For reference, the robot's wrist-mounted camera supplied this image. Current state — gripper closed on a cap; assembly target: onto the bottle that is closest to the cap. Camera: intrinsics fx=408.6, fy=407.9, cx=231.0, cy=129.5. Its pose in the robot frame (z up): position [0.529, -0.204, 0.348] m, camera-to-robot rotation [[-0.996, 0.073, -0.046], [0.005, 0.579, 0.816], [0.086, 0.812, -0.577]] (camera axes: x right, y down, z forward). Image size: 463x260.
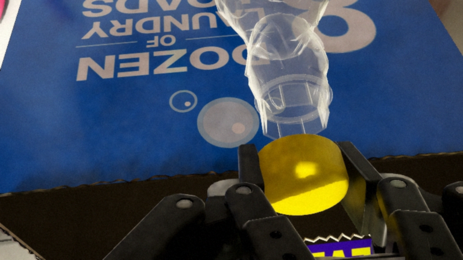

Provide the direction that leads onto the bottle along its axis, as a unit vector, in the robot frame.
[0.00, 0.00, -1.00]

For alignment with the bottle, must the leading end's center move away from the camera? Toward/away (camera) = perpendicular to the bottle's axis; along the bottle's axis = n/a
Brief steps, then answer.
Leading end at (297, 161), bottle at (295, 124)
Gap along the axis ≈ 20.6 mm
Pushed straight on, it lands at (288, 120)
Its miss has a component of 5.0 px towards the camera
Scale that way ≈ 1.31 px/mm
Offset = 5.0 / 1.31 = 3.8 mm
Answer: yes

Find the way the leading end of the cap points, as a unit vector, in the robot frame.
[-0.03, 0.12, -0.99]

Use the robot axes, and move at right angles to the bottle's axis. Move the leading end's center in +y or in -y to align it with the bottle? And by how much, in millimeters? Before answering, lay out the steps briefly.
Move right ≈ 2.7 mm, along [-0.97, -0.24, 0.00]
Move away from the camera ≈ 3.8 mm, along [-0.24, 0.97, 0.00]
y: 2.7 × -0.24 + 3.8 × 0.97 = 3.0 mm
Answer: +y, 3.0 mm

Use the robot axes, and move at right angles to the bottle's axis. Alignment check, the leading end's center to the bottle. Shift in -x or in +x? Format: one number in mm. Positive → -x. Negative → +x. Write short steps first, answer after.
Move right ≈ 2.7 mm, along [-0.97, -0.24, 0.00]
Move away from the camera ≈ 3.8 mm, along [-0.24, 0.97, 0.00]
x: 2.7 × -0.97 + 3.8 × -0.24 = -3.5 mm
Answer: 3.5

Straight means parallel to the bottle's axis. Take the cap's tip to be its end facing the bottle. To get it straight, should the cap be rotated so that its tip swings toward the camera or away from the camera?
Toward the camera

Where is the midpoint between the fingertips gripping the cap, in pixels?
(293, 161)

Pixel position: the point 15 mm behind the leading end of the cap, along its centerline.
(303, 192)

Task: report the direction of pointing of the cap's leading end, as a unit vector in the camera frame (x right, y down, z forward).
[-0.06, -0.74, 0.67]

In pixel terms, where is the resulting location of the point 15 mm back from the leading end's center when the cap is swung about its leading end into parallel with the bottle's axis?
(304, 195)

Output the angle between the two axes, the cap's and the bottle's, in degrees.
7°
